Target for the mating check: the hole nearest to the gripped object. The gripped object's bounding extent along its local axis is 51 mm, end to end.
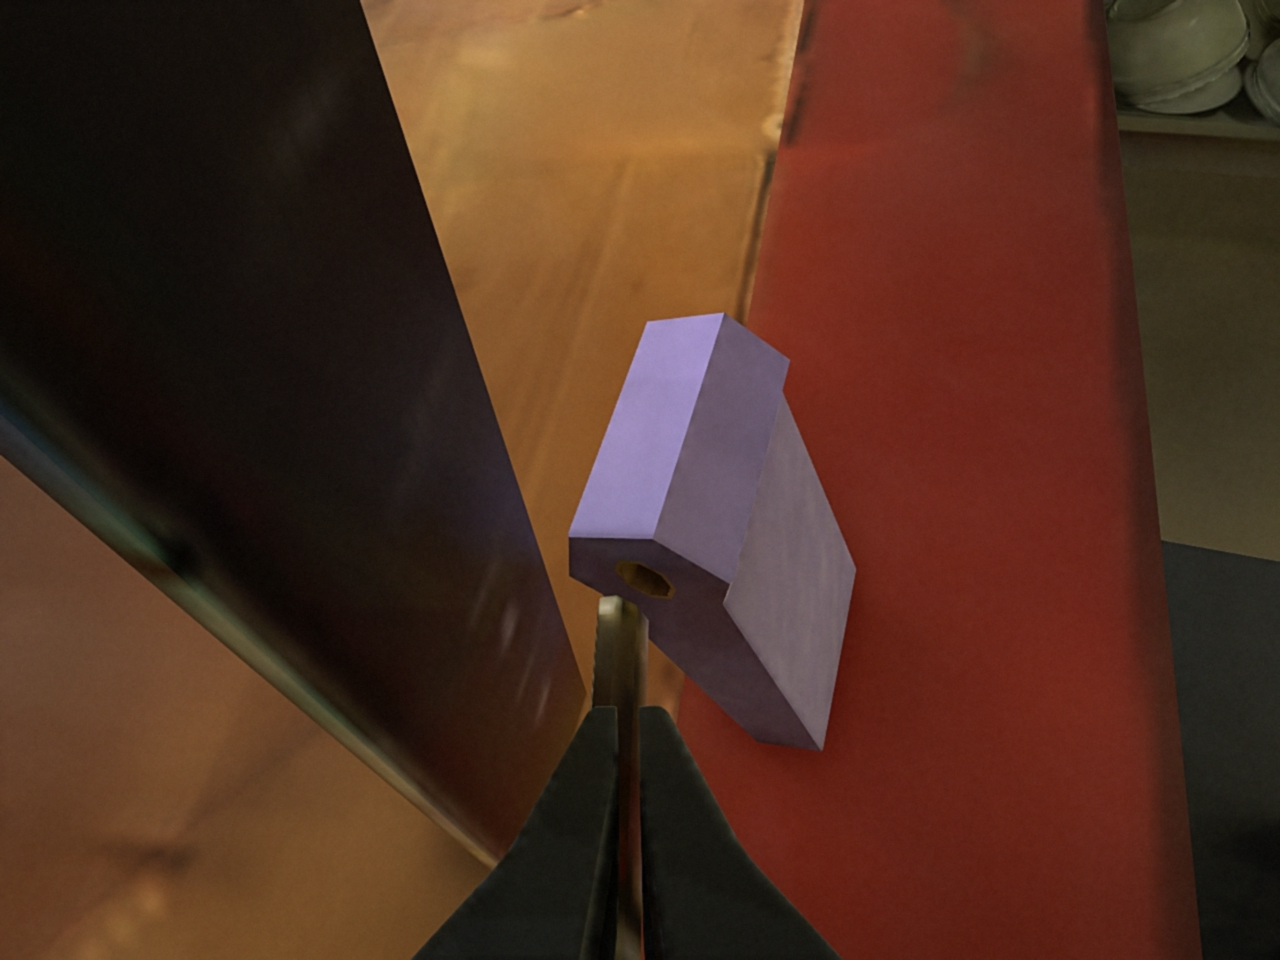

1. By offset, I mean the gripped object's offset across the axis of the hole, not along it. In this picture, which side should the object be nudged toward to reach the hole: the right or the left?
It should be nudged toward the right.
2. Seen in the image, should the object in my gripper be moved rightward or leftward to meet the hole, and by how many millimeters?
Rightward, 2 mm
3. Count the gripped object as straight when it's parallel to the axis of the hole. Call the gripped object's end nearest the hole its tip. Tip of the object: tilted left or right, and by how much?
Left by 12°
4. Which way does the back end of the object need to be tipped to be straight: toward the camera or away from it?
The back end needs to be tipped away from the camera.
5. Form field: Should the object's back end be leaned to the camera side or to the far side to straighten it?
The back end should be leaned 18° to the far side.
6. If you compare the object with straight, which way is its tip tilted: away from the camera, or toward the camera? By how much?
Away from the camera, 18 degrees
